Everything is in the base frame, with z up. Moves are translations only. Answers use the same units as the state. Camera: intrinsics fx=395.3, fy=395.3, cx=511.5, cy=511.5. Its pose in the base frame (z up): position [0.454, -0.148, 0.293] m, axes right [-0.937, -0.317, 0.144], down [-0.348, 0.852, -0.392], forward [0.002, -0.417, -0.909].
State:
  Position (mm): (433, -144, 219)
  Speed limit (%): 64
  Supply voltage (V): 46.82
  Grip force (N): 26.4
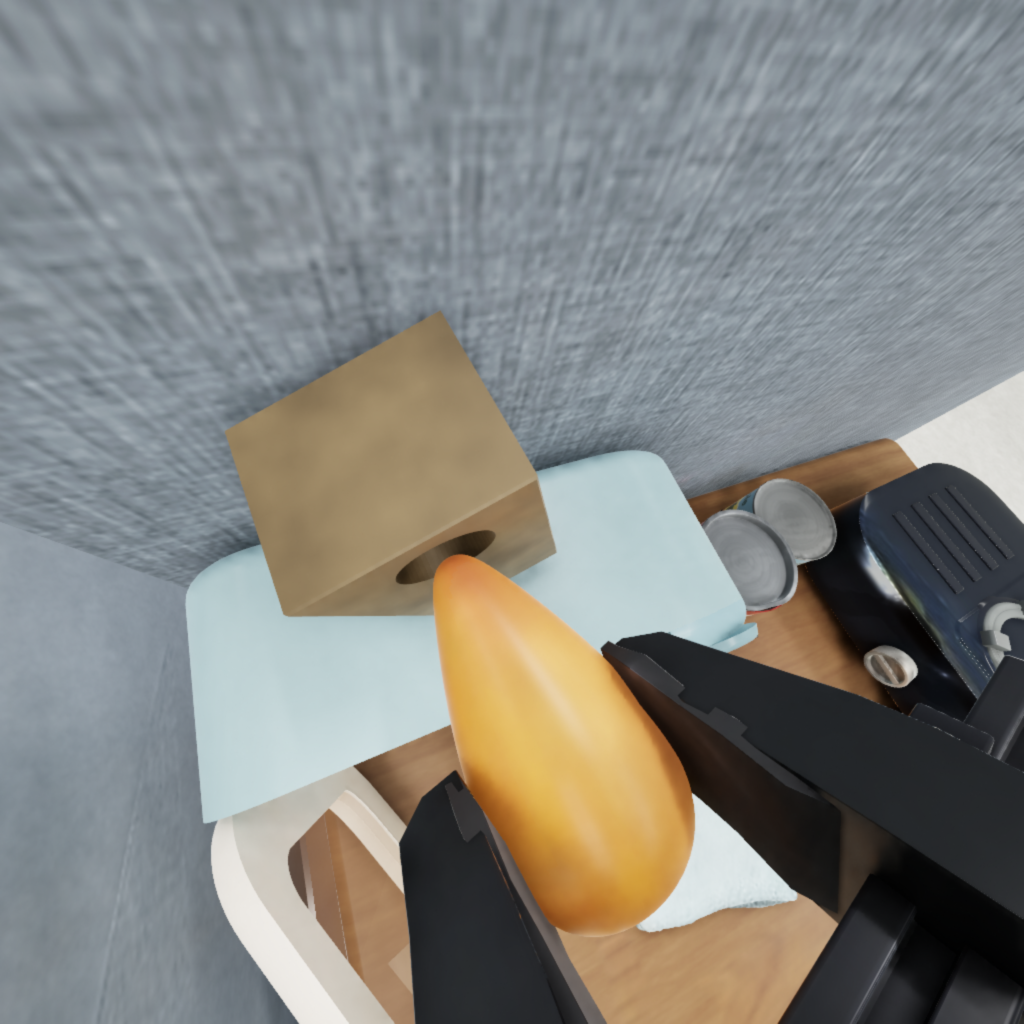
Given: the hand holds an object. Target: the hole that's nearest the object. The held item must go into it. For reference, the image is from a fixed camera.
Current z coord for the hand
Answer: 219 mm

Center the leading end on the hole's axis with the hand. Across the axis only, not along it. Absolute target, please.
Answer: (433, -144, 215)

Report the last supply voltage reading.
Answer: 46.82 V
